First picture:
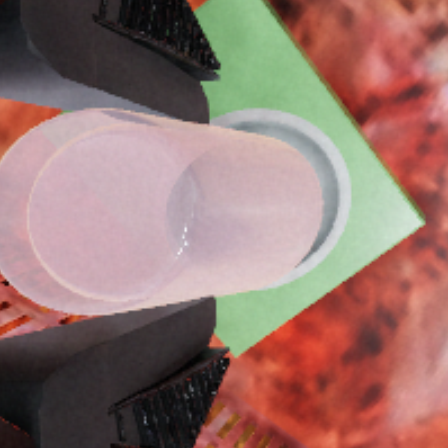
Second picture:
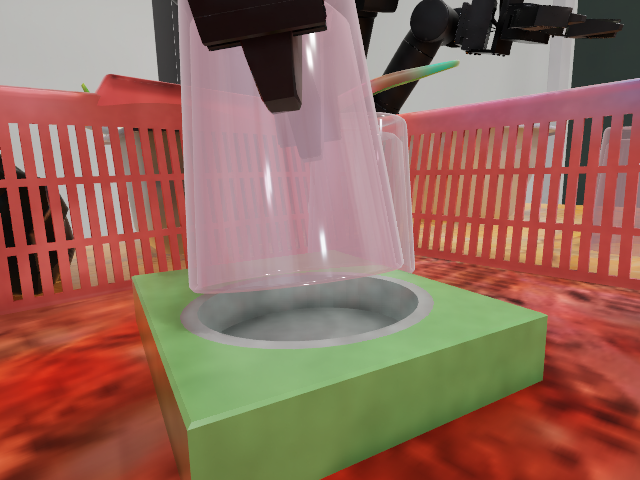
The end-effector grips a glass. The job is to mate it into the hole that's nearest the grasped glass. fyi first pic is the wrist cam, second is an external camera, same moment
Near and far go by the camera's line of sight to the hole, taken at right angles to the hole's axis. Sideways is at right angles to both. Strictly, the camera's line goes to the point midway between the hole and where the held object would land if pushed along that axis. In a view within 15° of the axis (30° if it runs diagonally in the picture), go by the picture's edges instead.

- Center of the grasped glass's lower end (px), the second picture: (301, 277)
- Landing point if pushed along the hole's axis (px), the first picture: (247, 210)
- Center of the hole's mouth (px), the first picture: (253, 202)
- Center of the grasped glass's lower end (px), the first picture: (241, 213)

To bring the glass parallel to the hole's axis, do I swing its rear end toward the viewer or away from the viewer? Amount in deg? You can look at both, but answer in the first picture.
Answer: 0°

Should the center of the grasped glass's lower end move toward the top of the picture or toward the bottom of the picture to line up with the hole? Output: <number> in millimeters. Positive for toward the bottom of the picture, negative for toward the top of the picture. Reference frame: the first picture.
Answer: -1.4
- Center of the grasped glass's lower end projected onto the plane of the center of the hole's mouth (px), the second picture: (302, 302)
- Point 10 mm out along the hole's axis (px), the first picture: (246, 206)
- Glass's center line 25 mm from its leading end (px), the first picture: (212, 214)
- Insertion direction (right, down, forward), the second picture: [0.02, 0.99, 0.17]

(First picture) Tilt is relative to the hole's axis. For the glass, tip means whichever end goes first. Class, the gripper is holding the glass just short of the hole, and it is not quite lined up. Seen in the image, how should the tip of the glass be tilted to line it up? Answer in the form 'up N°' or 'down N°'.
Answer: up 12°

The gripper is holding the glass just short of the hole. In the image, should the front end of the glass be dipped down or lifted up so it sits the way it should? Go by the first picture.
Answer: up
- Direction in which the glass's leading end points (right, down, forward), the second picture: [0.11, 0.99, -0.02]
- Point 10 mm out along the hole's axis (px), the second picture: (310, 269)

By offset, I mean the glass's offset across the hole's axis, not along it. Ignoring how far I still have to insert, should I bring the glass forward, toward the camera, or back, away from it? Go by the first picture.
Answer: I should bring it forward.

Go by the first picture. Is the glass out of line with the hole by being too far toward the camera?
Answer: No
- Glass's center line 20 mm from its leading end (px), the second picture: (294, 213)
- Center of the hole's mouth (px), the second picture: (311, 299)
